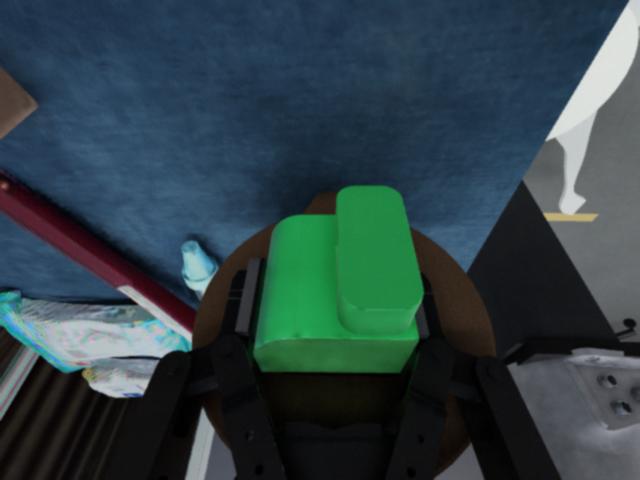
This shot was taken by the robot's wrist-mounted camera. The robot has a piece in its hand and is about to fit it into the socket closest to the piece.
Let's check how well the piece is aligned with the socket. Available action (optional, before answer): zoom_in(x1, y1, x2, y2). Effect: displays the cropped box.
zoom_in(120, 90, 440, 410)
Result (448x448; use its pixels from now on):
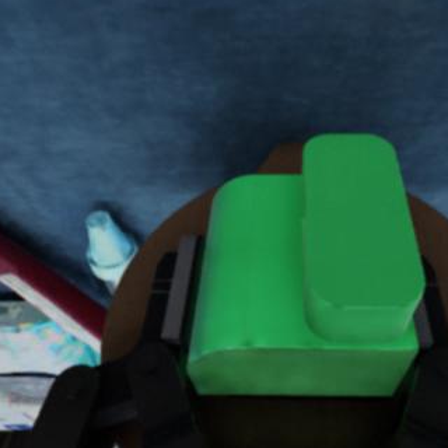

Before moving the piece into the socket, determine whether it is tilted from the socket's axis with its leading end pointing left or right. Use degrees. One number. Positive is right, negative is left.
0

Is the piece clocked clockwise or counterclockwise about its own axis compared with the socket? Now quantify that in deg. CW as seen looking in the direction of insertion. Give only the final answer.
1 degree counterclockwise

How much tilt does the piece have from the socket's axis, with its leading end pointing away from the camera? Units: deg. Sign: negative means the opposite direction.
-1

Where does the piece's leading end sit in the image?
[294, 307]

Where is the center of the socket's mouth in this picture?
[308, 310]

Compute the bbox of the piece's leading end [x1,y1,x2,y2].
[197, 238, 392, 396]

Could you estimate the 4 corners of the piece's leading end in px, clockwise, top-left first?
[218, 238], [369, 238], [392, 396], [197, 394]

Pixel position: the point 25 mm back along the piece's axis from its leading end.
[294, 270]

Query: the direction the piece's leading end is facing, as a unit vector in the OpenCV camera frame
[0.02, 0.65, 0.76]

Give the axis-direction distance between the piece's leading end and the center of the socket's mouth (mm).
2

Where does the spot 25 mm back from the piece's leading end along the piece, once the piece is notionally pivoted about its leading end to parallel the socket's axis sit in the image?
[294, 270]

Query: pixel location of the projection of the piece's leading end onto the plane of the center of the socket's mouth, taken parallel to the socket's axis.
[293, 309]
